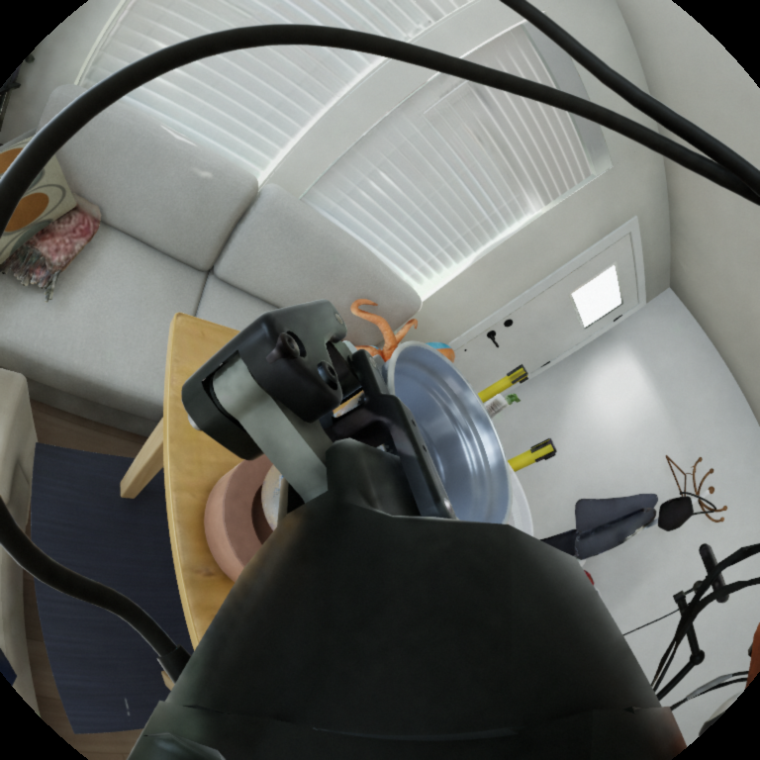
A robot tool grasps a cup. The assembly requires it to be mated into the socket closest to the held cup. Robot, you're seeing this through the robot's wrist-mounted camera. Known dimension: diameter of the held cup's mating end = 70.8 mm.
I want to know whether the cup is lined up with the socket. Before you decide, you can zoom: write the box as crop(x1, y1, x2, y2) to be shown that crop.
crop(90, 190, 530, 630)
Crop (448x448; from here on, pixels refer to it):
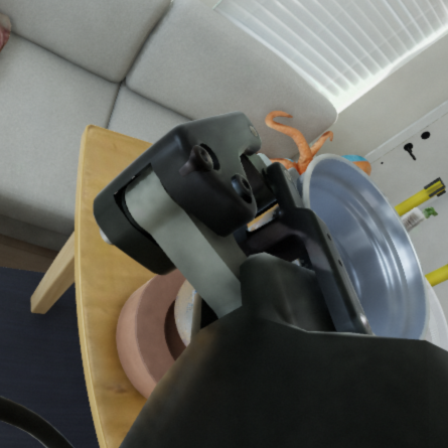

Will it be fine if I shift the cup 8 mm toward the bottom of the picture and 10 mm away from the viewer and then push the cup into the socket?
Yes. It's already straight, so go ahead.

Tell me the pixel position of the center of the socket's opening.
(207, 335)

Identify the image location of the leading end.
(217, 319)

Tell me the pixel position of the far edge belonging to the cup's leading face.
(250, 305)

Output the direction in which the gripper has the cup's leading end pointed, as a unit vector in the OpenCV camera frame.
[-0.72, 0.48, 0.51]

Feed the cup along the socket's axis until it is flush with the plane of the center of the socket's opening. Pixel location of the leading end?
(193, 329)

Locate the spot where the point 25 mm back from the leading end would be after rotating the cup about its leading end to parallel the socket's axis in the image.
(240, 308)
